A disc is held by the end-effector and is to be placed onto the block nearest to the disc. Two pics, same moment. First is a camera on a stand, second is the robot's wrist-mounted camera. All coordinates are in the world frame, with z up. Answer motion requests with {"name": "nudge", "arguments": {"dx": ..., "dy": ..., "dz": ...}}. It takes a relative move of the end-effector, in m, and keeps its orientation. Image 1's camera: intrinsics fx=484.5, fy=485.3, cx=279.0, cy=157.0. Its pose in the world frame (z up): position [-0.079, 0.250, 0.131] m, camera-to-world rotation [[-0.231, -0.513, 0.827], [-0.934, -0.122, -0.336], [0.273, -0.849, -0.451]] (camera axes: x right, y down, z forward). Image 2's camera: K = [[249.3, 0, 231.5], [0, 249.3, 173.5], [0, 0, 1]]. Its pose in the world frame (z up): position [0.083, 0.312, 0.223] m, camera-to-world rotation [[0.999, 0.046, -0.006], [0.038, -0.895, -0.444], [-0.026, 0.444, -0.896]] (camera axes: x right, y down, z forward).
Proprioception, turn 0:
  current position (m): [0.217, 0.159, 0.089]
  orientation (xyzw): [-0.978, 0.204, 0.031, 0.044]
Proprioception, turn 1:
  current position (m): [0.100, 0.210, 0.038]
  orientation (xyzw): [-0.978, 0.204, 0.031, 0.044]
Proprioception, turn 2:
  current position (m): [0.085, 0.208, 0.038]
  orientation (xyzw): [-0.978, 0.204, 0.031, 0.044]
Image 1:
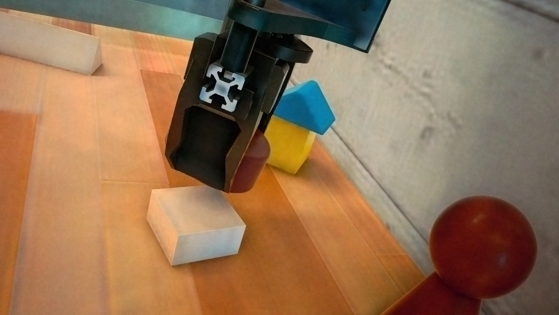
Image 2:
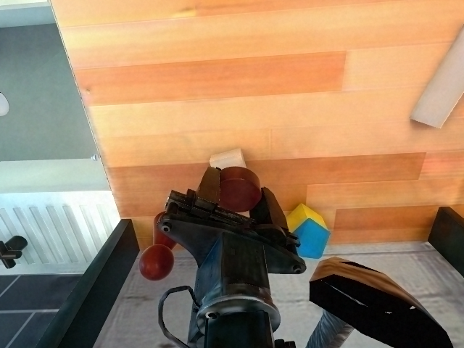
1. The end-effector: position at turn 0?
[0.217, 0.159, 0.089]

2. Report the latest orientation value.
[-0.978, 0.204, 0.031, 0.044]
